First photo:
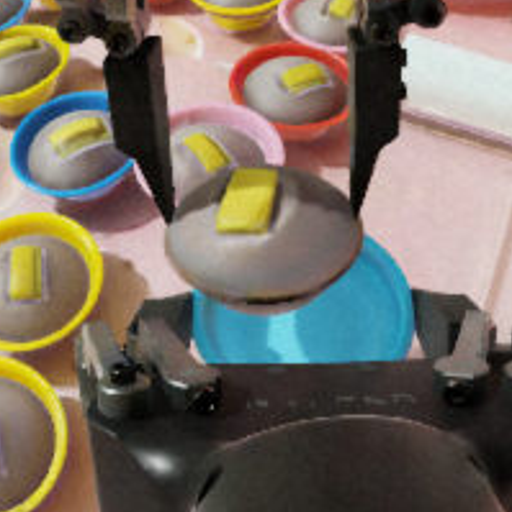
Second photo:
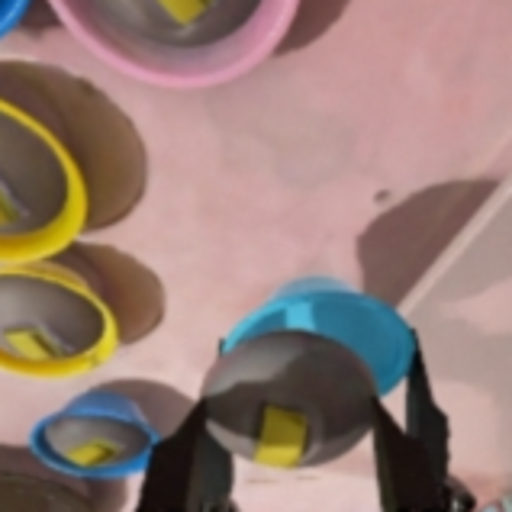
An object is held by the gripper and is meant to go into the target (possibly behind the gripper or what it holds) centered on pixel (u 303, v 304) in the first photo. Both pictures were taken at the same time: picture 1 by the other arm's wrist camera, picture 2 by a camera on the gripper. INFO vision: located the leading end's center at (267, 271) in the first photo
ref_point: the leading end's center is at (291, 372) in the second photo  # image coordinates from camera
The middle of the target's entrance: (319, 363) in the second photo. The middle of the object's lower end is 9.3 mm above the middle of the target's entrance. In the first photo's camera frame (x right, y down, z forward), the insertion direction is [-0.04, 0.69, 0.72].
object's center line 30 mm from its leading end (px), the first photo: (261, 200)
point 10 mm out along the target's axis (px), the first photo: (304, 289)
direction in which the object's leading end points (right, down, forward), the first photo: [0.02, 0.83, 0.55]
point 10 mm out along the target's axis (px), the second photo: (322, 384)
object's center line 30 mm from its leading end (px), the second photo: (291, 429)
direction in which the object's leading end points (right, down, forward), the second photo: [-0.04, -0.63, 0.78]
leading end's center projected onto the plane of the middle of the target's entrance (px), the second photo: (289, 352)
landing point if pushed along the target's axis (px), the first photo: (268, 286)

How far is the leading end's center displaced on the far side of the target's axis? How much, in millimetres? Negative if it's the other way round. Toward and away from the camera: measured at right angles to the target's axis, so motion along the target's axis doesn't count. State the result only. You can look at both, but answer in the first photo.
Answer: 7.0

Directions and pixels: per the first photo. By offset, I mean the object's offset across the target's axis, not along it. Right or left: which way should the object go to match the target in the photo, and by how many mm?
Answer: Right, 12.2 mm

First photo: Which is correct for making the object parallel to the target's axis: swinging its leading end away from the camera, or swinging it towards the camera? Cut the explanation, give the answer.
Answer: away

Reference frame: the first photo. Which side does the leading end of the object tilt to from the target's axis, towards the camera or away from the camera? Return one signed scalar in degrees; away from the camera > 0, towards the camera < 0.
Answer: -12

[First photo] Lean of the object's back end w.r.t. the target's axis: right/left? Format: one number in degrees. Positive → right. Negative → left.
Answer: -4

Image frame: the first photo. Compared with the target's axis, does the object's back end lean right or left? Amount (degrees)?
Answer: left, 4°

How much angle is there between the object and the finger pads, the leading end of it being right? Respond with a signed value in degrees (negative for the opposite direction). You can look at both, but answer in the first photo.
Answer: 0

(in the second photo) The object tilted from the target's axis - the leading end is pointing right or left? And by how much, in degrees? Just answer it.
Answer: right, 2°
